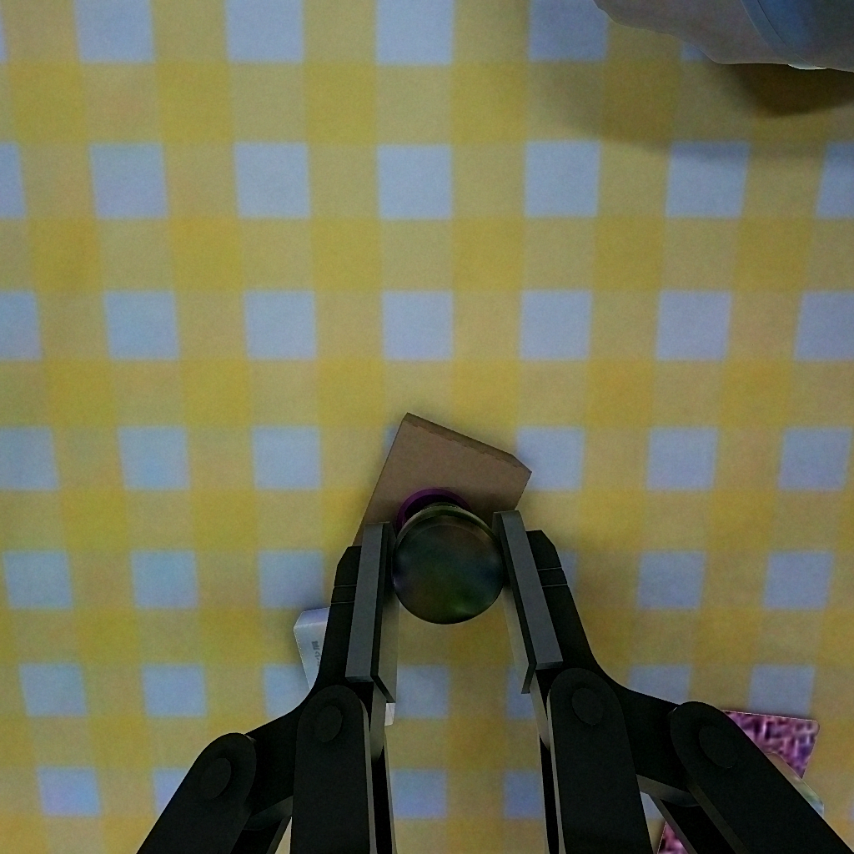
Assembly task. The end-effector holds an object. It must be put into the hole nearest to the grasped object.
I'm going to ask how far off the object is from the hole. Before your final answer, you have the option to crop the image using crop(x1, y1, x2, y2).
crop(350, 460, 500, 610)
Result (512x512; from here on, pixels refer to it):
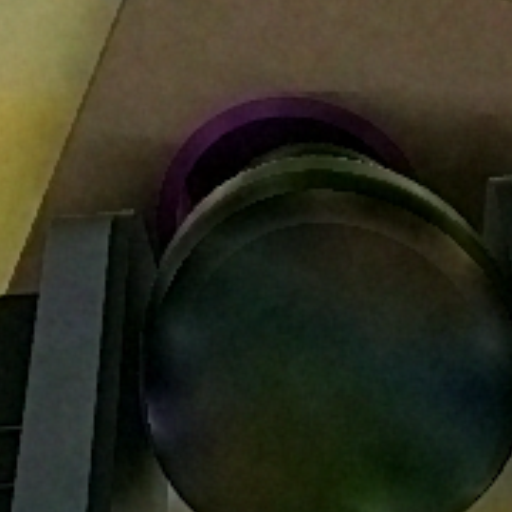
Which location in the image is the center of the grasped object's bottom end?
(318, 244)
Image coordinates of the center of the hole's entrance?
(292, 227)
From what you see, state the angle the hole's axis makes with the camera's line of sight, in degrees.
23
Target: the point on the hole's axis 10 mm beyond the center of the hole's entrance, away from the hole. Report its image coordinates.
(295, 270)
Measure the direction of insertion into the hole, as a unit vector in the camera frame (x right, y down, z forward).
[0.00, -0.12, 0.99]
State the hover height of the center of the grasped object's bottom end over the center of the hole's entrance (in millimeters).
3.2
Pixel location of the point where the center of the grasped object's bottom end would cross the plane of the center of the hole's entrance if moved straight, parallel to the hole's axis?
(317, 230)
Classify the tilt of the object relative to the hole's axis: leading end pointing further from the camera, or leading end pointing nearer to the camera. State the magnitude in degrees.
4° further
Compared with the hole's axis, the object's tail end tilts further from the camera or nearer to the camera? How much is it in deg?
4° nearer
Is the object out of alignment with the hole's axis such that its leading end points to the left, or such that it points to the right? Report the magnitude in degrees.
1° right
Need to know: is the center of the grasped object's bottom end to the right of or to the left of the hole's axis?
right
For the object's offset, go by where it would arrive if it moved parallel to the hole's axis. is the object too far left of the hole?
no
